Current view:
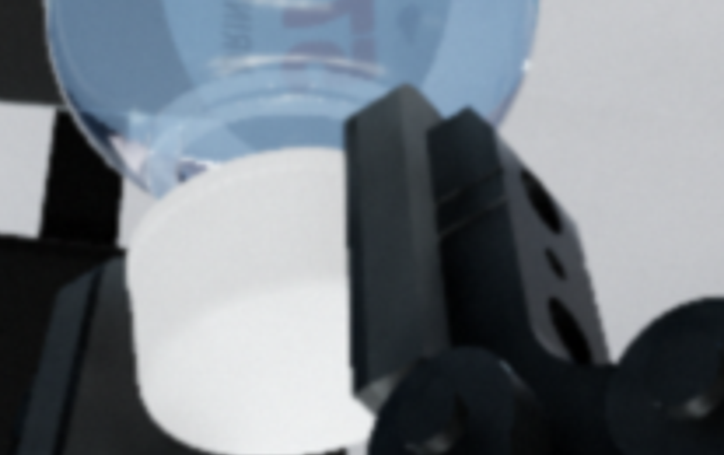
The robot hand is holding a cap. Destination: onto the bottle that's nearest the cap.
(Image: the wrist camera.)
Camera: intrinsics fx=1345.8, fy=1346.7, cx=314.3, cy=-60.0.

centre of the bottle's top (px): [290, 178]
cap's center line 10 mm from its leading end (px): [296, 333]
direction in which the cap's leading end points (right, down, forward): [-0.16, -0.65, 0.75]
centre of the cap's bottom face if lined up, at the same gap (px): [290, 257]
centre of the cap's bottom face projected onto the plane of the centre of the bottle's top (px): [283, 170]

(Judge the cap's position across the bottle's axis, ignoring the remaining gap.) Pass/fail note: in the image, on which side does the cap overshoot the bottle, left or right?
Left

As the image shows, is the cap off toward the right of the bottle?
No

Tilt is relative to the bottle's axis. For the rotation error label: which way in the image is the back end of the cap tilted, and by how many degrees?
Right, 8°

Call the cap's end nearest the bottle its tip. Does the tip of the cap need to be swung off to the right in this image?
Yes.

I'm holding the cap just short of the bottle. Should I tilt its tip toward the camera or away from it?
Toward the camera.

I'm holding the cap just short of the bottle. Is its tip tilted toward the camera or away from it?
Away from the camera.
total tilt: 13°
